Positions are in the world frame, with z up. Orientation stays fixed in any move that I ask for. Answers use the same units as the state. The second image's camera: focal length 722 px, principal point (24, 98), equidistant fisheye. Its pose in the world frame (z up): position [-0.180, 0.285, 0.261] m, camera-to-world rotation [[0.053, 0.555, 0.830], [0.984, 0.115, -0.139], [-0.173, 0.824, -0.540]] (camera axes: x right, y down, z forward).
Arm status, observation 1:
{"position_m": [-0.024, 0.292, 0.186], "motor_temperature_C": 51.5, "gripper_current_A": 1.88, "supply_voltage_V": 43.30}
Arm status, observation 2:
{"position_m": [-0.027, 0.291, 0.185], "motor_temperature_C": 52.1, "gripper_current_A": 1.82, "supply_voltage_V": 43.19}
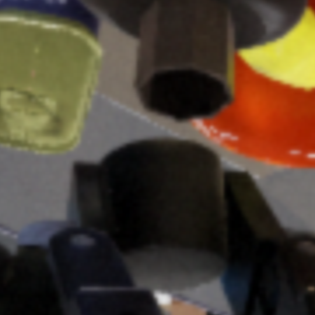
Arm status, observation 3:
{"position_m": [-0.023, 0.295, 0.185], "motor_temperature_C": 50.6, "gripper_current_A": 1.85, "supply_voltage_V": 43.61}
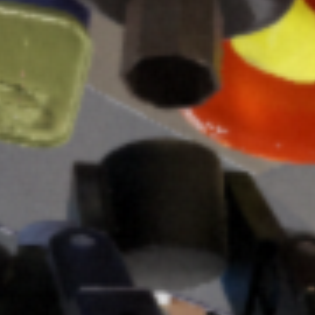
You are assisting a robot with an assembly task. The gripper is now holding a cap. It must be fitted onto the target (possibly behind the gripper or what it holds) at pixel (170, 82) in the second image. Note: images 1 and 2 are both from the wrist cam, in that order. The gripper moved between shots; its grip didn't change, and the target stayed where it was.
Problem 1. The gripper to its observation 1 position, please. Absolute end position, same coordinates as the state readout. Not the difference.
[-0.024, 0.292, 0.186]
